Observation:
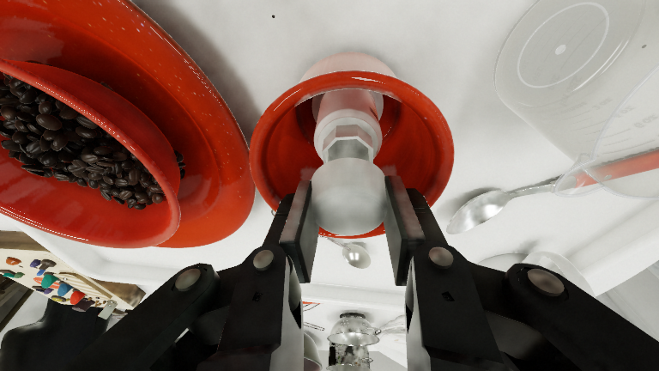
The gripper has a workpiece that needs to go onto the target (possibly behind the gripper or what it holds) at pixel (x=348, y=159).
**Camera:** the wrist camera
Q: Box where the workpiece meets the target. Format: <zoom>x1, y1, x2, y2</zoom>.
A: <zoom>320, 120, 440, 240</zoom>
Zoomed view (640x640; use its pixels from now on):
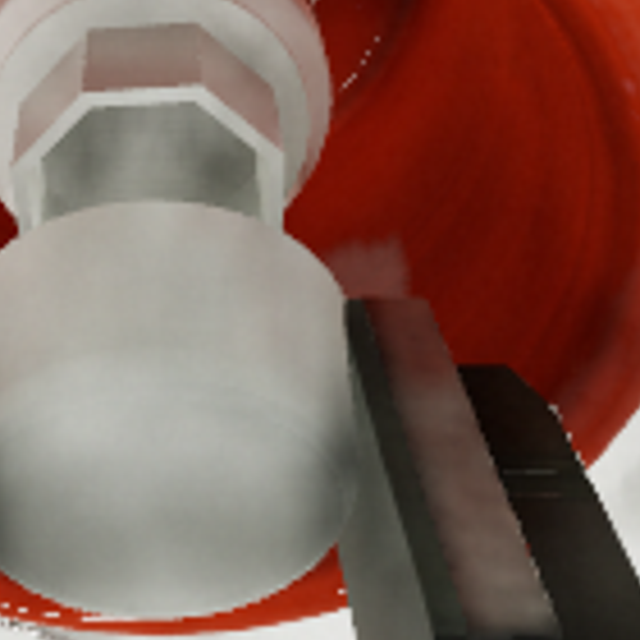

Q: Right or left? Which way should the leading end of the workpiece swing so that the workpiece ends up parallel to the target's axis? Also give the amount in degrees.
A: 0 degrees

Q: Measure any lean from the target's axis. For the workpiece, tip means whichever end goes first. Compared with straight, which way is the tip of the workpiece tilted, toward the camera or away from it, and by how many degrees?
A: Toward the camera, 6°

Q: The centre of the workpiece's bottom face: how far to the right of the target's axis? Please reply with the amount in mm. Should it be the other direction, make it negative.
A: 0

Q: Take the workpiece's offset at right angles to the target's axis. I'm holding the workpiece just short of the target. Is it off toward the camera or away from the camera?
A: It's off away from the camera.

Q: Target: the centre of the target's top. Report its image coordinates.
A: (150, 211)

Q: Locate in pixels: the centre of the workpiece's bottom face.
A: (149, 355)

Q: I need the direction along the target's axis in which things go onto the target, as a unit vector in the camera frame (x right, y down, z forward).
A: [0.06, -0.65, 0.76]

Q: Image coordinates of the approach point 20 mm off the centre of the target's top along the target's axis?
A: (152, 353)

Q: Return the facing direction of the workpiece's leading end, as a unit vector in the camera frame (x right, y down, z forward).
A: [0.04, -0.73, 0.68]

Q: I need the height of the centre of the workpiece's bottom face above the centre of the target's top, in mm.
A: 18

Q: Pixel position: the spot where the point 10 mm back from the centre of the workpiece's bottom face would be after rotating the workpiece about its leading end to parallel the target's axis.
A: (150, 444)

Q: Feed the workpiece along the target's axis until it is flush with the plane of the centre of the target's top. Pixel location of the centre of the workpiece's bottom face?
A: (148, 225)

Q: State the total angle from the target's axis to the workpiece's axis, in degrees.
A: 6
